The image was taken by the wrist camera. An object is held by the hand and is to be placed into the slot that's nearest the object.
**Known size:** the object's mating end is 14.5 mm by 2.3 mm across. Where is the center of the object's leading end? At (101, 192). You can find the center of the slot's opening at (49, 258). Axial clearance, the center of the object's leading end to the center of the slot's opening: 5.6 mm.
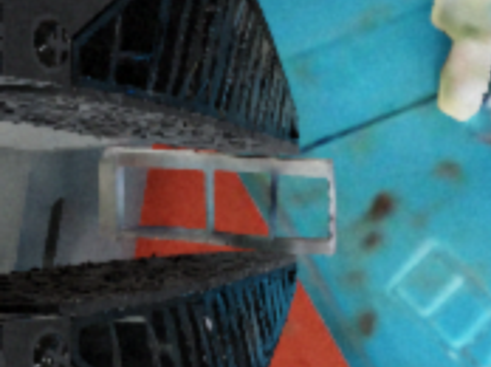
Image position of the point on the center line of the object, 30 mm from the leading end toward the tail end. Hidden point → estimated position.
(293, 205)
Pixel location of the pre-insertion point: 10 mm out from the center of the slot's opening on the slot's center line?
(119, 270)
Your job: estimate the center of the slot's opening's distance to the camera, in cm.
22.1 cm
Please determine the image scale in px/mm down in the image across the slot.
6.6
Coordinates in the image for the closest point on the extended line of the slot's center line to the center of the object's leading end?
(89, 265)
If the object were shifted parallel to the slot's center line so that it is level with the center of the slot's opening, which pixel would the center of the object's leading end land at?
(61, 185)
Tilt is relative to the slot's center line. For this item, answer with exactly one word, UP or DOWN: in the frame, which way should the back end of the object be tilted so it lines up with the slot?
DOWN
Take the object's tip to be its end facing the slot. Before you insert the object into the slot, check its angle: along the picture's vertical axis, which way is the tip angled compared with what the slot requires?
Down
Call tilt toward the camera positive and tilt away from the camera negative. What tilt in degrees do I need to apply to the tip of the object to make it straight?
+18.2°
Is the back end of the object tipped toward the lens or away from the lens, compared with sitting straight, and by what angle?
Toward the lens, 18.2°
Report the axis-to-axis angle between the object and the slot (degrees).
19.0°
